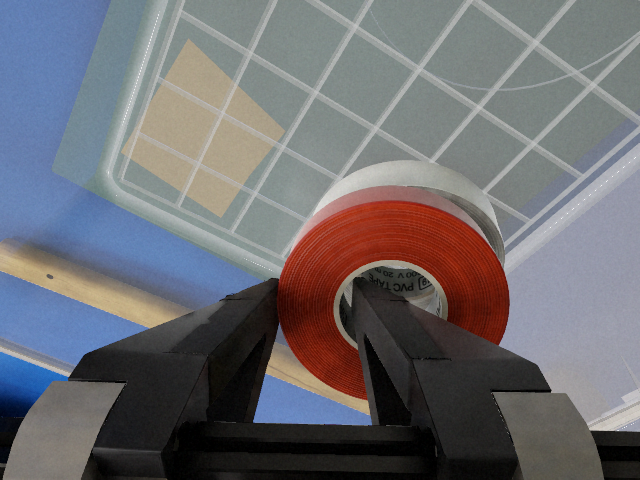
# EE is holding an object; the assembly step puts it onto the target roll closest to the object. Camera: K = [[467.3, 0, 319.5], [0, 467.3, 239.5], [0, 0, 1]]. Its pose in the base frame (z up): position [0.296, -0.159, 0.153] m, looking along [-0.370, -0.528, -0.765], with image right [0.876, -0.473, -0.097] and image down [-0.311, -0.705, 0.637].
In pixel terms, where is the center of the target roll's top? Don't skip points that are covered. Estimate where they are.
(402, 268)
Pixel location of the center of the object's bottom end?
(388, 285)
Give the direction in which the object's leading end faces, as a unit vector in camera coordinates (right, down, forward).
[0.11, -0.37, 0.92]
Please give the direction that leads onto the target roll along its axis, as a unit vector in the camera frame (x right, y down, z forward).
[0.10, -0.64, 0.76]
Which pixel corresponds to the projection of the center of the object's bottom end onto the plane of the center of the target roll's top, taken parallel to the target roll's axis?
(387, 261)
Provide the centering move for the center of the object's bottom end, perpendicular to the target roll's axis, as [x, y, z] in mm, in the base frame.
[3.6, -5.1, 0.0]
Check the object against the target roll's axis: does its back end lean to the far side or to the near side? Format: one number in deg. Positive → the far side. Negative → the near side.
-18
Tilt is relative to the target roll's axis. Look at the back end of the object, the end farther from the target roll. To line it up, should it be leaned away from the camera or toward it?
Away
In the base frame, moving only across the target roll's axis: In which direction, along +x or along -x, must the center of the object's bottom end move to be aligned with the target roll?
+x
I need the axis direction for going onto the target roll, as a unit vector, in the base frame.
[0.00, 0.00, -1.00]
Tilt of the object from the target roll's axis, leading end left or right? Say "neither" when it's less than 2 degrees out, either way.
neither
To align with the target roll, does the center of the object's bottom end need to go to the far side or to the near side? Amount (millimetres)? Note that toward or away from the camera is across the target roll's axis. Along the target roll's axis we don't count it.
3.5 mm to the far side
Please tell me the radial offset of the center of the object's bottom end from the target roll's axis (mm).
6.2
